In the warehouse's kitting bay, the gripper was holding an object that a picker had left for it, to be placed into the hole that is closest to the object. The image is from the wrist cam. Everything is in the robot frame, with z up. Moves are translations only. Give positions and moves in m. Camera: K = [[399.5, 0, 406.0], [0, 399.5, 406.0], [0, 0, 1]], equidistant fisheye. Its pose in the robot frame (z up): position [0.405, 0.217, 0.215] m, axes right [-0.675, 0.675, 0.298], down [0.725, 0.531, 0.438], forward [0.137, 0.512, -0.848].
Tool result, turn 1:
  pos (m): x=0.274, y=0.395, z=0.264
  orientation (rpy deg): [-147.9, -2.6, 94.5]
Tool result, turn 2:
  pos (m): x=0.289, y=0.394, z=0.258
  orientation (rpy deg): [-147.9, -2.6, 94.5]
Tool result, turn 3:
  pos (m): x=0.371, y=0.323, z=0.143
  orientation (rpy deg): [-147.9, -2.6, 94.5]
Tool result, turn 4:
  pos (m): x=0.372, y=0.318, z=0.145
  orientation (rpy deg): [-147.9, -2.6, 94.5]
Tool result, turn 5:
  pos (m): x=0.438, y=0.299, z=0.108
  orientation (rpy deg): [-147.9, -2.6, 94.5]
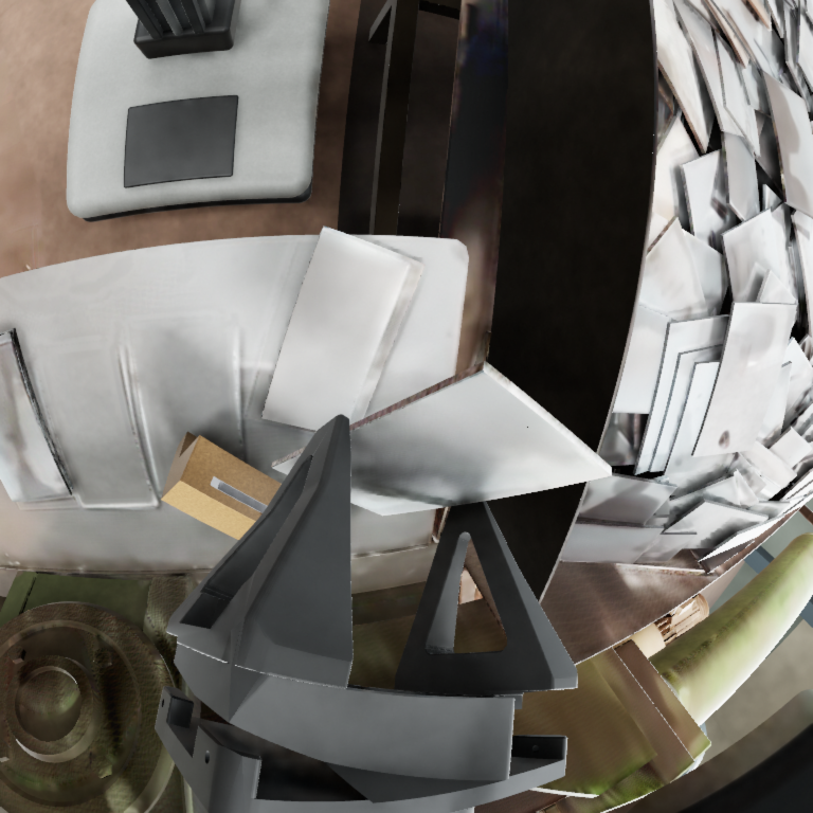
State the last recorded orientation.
[-147.9, -2.6, 94.5]

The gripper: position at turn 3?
x=0.371, y=0.323, z=0.143

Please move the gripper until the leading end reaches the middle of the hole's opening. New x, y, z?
x=0.472, y=0.290, z=0.096
